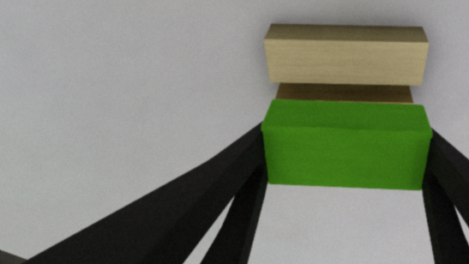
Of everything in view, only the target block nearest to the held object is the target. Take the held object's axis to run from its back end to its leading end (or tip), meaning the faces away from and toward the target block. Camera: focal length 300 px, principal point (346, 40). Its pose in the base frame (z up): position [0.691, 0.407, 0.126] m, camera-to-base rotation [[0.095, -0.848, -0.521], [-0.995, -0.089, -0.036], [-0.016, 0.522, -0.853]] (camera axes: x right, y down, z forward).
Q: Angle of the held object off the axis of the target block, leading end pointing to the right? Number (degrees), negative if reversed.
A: +1

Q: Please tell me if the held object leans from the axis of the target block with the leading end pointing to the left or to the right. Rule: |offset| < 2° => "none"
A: none

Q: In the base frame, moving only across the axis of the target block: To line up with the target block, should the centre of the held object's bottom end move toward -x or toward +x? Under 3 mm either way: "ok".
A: +x

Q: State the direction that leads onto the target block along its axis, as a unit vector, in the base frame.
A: [0.00, 0.00, -1.00]

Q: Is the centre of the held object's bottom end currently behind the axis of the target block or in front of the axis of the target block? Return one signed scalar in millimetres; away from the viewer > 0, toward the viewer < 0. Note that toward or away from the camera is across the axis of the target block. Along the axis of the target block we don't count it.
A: +10

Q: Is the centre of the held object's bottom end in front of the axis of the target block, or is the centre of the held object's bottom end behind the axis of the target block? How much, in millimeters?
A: behind, 10 mm

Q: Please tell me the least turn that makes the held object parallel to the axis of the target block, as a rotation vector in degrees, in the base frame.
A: [1, -6, 0]

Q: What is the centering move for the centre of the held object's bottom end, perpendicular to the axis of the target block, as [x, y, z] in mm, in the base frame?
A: [9.9, 1.8, 0.0]

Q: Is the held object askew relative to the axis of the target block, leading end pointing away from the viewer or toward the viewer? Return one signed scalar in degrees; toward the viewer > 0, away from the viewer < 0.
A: -6

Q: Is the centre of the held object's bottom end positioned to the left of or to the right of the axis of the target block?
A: right

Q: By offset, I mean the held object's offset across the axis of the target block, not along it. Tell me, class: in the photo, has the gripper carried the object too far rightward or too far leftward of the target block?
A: It has carried it too far rightward.

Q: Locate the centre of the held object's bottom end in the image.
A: (346, 130)

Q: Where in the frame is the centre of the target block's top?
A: (345, 63)

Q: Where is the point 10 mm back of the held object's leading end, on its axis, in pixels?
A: (345, 149)

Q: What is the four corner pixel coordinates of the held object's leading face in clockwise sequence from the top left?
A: (271, 98), (424, 104), (415, 159), (277, 153)

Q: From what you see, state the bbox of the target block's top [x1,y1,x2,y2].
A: [262, 38, 430, 86]

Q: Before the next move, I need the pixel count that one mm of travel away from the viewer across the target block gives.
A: 1.8

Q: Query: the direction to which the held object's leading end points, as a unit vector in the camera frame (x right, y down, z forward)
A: [0.03, -0.43, 0.90]

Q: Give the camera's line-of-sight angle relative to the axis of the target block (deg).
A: 36°

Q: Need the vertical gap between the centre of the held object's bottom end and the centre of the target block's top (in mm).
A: 30 mm

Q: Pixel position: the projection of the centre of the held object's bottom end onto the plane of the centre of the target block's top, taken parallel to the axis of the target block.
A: (347, 80)
